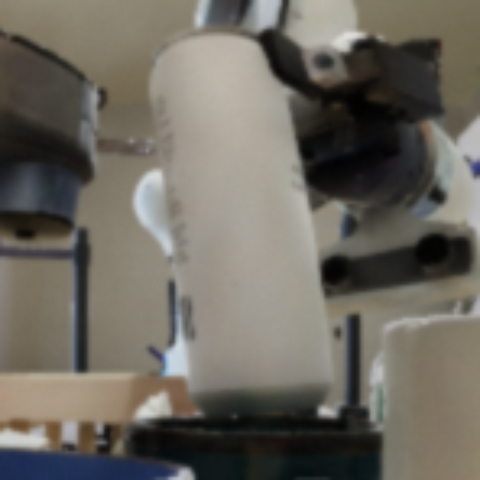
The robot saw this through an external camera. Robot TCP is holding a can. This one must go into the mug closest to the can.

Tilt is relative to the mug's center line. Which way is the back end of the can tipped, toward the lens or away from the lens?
Away from the lens

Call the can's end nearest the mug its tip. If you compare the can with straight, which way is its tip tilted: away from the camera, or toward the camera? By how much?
Toward the camera, 2 degrees

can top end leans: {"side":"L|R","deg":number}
{"side":"L","deg":5}

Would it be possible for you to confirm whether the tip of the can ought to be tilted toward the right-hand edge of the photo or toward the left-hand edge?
It ought to be tilted toward the left-hand edge.
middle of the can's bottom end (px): (263, 411)
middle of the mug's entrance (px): (261, 423)
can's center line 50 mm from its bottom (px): (250, 278)
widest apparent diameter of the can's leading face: 123 px
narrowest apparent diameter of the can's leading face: 5 px
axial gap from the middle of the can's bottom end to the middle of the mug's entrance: 4.6 mm
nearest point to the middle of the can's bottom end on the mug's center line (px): (261, 411)
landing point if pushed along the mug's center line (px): (262, 423)
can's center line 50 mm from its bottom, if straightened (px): (263, 277)
